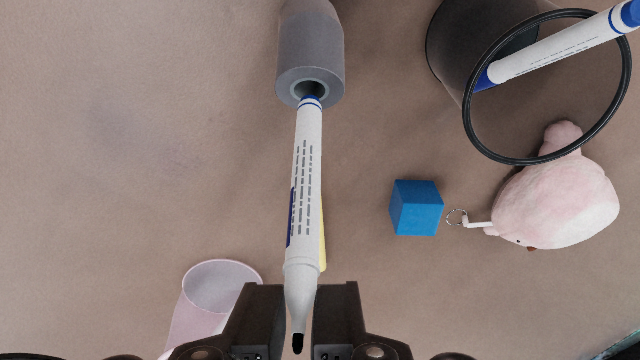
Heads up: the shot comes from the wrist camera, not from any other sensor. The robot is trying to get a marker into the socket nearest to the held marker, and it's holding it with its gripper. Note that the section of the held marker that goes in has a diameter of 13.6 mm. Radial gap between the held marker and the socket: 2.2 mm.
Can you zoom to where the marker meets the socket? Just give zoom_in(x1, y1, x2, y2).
zoom_in(230, 70, 360, 200)
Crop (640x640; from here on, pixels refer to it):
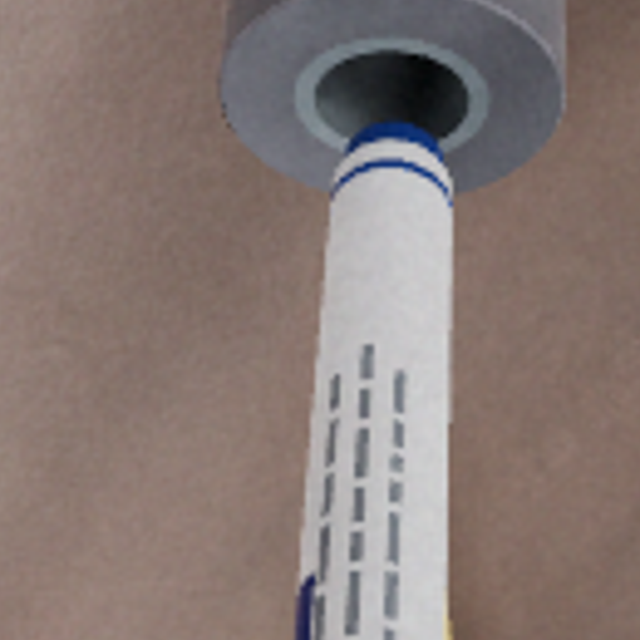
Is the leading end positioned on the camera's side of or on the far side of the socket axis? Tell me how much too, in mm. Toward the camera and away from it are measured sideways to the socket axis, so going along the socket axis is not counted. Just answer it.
0 mm
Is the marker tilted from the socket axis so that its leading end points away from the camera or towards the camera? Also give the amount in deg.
15 degrees away
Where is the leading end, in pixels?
(393, 159)
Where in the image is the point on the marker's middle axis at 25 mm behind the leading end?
(386, 307)
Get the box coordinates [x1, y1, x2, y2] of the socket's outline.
[314, 50, 469, 148]
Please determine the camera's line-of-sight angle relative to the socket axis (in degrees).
52
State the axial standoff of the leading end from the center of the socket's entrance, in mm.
8
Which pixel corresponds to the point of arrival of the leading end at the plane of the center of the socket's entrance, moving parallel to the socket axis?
(395, 102)
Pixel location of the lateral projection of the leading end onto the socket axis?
(390, 158)
